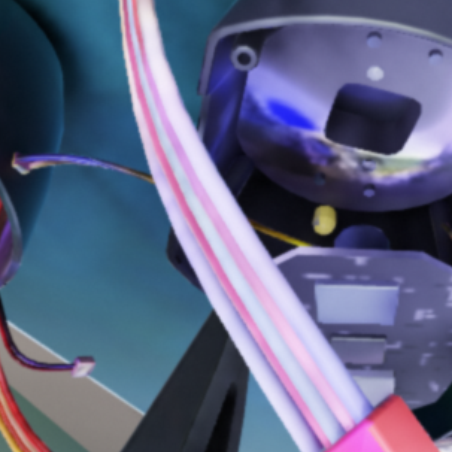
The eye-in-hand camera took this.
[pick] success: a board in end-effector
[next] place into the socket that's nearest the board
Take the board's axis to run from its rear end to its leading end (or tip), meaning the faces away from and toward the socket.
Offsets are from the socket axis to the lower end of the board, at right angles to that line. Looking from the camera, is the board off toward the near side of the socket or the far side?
Far side

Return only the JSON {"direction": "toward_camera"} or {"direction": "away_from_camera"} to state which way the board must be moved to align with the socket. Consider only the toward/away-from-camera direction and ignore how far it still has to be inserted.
{"direction": "toward_camera"}

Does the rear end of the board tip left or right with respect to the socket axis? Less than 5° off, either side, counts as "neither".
neither

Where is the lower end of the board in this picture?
[362, 238]

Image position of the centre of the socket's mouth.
[371, 121]

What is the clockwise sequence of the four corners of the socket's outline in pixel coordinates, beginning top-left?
[341, 78], [427, 101], [398, 158], [319, 139]

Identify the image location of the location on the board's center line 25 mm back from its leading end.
[357, 352]

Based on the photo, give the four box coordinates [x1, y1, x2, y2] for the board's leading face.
[335, 222, 389, 253]

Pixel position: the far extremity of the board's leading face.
[361, 253]

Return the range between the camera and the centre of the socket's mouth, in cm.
13.5 cm

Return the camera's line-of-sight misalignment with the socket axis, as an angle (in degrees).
44°

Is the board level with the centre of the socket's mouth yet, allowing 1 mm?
no

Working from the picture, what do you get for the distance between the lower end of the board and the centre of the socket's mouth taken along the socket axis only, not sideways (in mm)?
28 mm

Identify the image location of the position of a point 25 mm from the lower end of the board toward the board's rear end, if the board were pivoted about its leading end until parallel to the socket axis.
[355, 352]

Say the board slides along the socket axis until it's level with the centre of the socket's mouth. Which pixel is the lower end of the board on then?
[367, 146]
